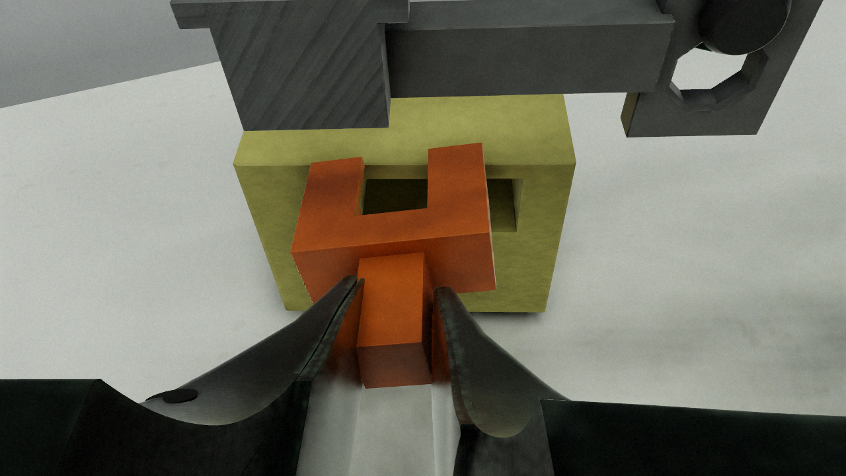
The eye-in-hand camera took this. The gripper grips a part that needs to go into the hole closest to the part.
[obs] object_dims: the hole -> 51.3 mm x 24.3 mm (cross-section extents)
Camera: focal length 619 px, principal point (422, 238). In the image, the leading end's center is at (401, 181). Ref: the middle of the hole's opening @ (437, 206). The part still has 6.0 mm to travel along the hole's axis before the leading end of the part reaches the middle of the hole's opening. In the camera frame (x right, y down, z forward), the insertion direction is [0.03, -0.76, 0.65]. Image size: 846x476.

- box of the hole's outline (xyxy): [351, 178, 523, 232]
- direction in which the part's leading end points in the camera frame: [0.02, -0.70, 0.71]
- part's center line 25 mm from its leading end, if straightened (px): (396, 248)

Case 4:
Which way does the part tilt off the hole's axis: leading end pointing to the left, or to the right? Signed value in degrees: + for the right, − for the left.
-1

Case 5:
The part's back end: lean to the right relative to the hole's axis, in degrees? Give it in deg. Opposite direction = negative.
1

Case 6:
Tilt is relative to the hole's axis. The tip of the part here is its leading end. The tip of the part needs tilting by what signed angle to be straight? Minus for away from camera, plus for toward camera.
+5°

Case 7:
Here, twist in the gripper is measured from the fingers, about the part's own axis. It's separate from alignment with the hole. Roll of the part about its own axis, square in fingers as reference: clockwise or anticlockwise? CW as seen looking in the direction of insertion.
anticlockwise

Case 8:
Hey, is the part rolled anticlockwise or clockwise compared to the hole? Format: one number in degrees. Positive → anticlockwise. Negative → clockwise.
7

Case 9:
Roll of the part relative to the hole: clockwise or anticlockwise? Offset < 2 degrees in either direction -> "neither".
anticlockwise

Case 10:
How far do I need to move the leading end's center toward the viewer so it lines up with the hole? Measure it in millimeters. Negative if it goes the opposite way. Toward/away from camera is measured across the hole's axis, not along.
-16.3

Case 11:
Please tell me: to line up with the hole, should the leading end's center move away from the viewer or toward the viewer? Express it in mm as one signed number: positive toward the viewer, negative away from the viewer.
-16.3

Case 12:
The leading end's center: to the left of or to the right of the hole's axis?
left

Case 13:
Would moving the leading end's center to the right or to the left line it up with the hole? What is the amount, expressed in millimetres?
11.0 mm right
